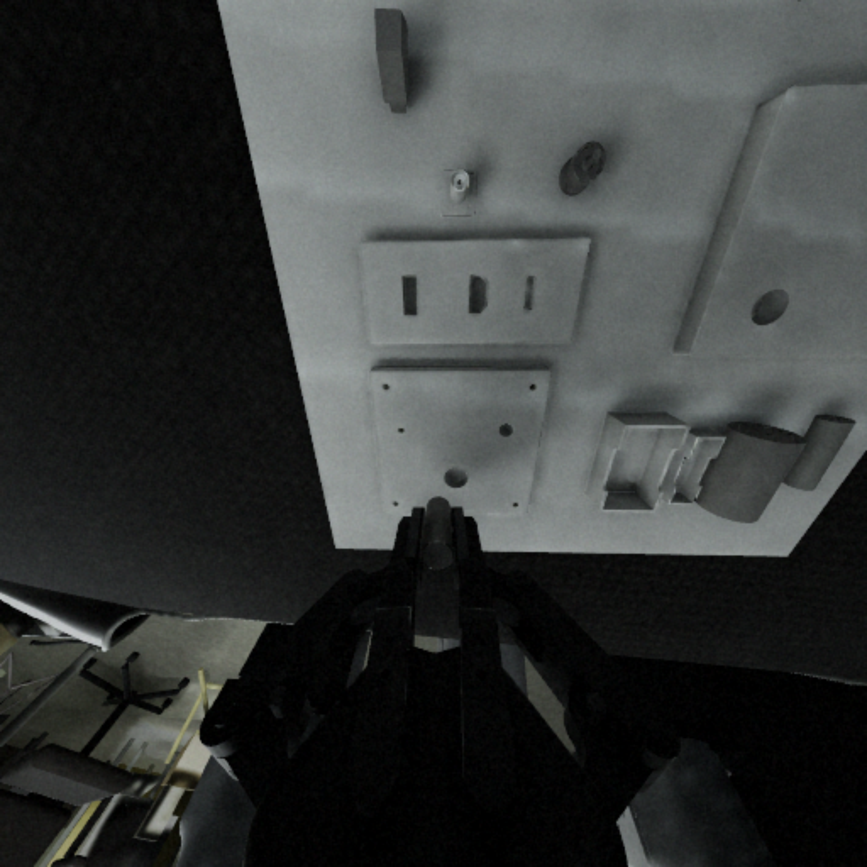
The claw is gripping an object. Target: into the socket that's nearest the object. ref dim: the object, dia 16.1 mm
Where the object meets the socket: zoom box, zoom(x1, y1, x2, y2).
zoom(360, 460, 530, 630)
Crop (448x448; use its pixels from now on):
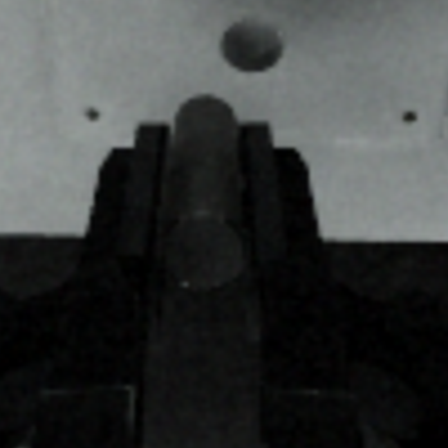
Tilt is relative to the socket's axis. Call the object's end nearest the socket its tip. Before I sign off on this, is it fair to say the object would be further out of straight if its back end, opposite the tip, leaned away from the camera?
No
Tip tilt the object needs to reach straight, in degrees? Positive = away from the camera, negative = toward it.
-12.1°
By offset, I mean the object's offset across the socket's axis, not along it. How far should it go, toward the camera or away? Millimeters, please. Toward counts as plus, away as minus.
+9 mm
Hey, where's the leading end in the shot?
(205, 124)
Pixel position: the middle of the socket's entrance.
(252, 46)
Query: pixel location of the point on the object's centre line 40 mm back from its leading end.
(202, 221)
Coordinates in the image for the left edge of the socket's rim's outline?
(220, 46)
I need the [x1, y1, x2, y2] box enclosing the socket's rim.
[220, 19, 284, 72]
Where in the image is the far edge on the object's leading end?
(206, 153)
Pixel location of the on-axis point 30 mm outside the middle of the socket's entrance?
(258, 118)
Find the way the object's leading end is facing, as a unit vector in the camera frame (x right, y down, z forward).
[0.03, -0.22, 0.98]
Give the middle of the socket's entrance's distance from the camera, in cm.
20.0 cm
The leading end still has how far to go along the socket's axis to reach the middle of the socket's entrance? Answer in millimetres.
21 mm
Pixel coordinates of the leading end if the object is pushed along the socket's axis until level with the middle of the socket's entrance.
(206, 74)
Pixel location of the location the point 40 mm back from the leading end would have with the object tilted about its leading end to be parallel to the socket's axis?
(202, 256)
